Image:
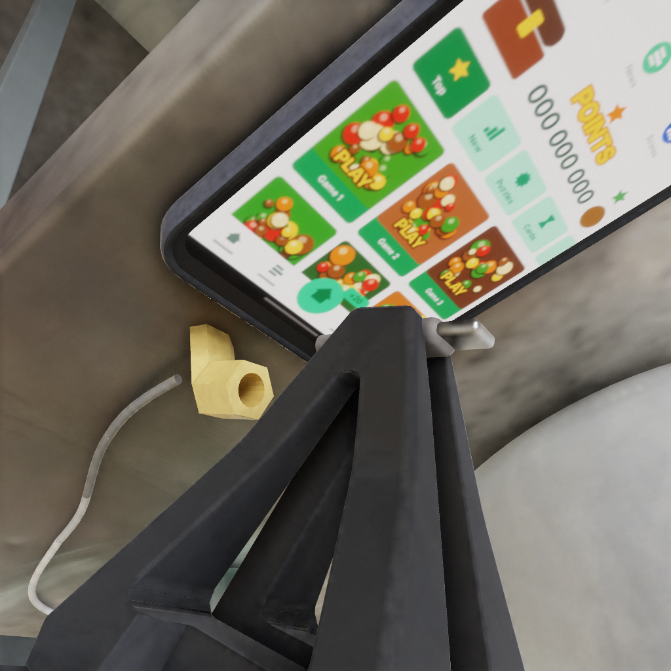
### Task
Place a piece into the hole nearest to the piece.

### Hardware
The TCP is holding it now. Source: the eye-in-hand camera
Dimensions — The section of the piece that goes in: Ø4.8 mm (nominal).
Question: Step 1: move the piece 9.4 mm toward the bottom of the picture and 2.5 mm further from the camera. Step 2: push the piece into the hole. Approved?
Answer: Yes. It's already straight, so go ahead.

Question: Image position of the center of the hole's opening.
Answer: [251, 390]

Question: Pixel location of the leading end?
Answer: [322, 346]

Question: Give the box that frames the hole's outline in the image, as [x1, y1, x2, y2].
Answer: [238, 372, 264, 407]

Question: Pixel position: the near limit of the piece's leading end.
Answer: [315, 346]

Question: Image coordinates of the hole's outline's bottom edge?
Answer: [252, 407]

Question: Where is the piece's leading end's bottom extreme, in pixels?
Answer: [323, 357]

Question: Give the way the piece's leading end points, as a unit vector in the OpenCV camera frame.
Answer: [-0.77, 0.07, 0.63]

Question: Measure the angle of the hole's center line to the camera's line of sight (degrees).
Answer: 42 degrees

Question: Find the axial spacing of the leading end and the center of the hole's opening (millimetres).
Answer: 25.9 mm

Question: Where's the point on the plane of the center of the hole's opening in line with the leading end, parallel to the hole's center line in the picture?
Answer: [242, 351]
